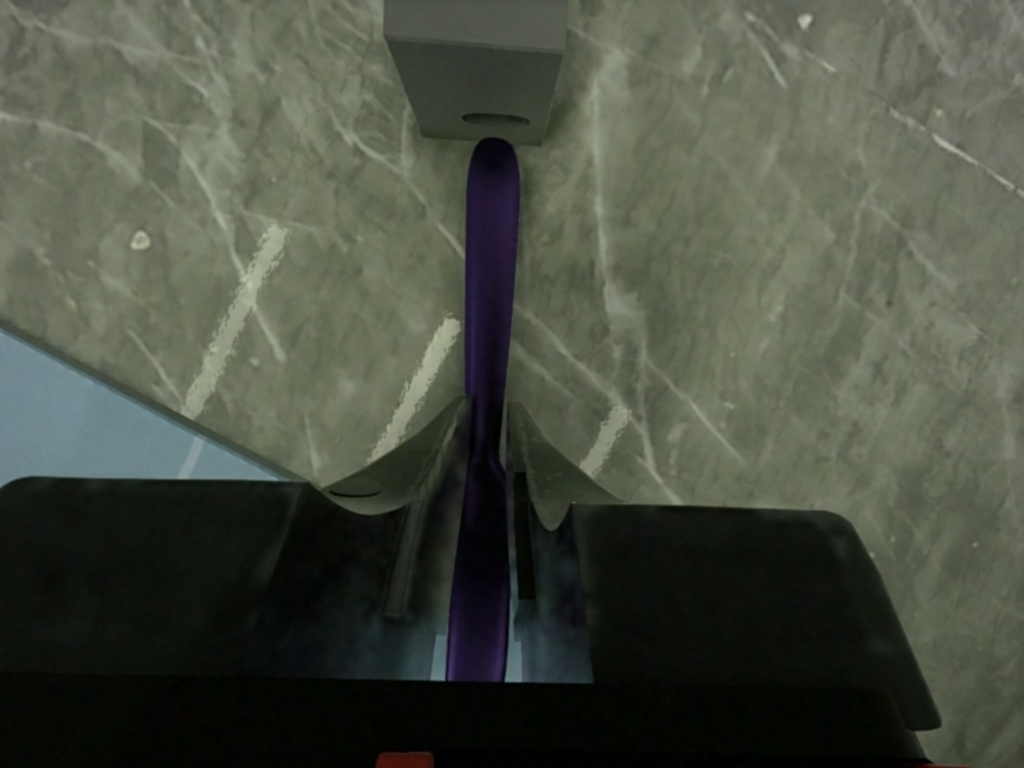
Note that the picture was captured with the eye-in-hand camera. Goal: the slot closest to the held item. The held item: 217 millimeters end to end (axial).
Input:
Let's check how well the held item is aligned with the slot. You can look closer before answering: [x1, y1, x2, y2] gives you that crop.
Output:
[360, 30, 630, 300]
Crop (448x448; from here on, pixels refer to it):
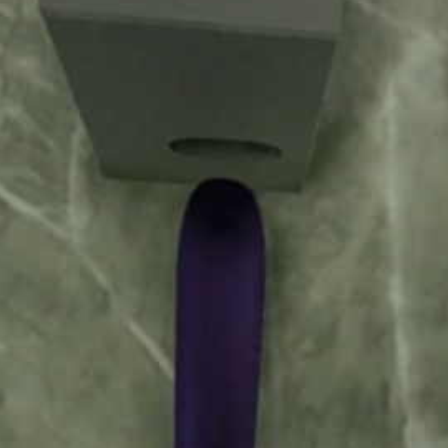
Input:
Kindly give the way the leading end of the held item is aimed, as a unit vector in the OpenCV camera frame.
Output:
[0.04, -1.00, 0.03]
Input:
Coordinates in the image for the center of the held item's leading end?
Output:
(223, 180)
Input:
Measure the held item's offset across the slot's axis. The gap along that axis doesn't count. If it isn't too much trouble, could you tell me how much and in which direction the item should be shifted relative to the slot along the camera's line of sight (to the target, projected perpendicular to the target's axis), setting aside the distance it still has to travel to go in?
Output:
4.5 mm away from the camera
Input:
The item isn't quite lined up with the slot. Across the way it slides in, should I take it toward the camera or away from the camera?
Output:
away
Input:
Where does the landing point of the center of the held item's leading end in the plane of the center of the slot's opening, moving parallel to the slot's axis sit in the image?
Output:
(225, 139)
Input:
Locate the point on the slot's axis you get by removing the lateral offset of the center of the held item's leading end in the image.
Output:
(223, 189)
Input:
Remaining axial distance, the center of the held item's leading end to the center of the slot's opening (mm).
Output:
7.5 mm
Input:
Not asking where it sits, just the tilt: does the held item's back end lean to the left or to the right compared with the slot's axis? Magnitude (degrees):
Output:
Right, 1°
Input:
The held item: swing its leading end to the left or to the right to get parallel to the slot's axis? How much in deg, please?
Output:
Right, 1°
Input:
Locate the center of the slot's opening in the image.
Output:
(225, 149)
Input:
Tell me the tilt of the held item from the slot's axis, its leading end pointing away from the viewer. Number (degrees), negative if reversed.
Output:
+8
